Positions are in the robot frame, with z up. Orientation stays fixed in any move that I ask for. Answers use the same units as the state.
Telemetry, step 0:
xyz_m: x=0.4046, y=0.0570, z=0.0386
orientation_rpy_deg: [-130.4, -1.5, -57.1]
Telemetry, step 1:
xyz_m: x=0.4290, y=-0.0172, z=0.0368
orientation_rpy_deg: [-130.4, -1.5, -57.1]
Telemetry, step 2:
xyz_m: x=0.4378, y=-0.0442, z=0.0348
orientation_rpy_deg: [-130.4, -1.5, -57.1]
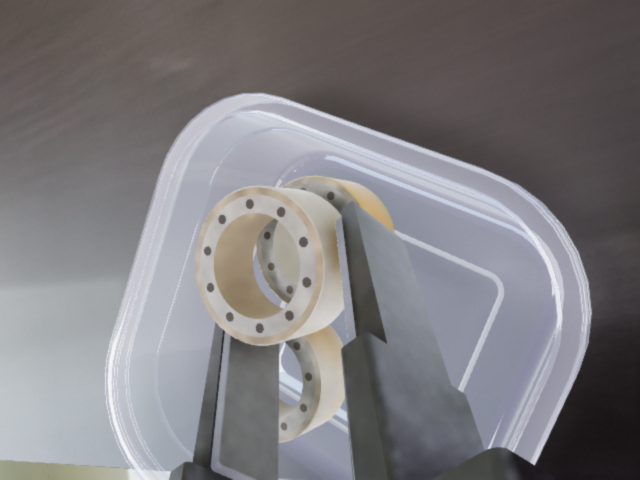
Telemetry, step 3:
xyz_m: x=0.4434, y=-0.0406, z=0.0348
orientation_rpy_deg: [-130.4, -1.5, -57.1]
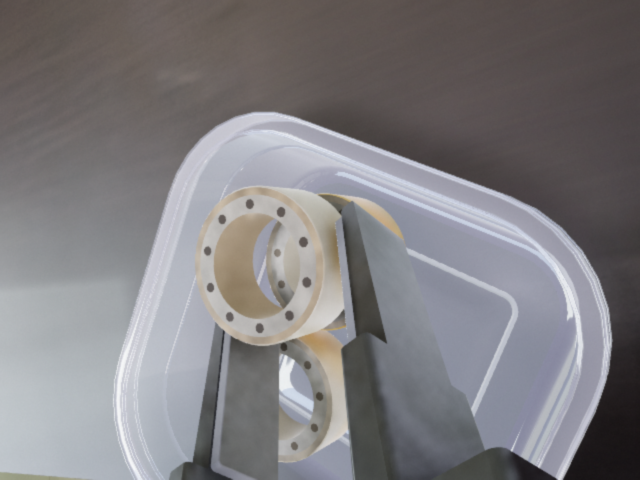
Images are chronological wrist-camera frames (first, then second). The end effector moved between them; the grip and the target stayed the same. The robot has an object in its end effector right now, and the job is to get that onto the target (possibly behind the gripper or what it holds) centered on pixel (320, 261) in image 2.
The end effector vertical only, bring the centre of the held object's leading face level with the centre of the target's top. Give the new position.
x=0.4434, y=-0.0406, z=0.0220
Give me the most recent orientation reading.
[-130.4, -1.5, -57.1]
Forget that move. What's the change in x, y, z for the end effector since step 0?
x=0.0388, y=-0.0976, z=-0.0038
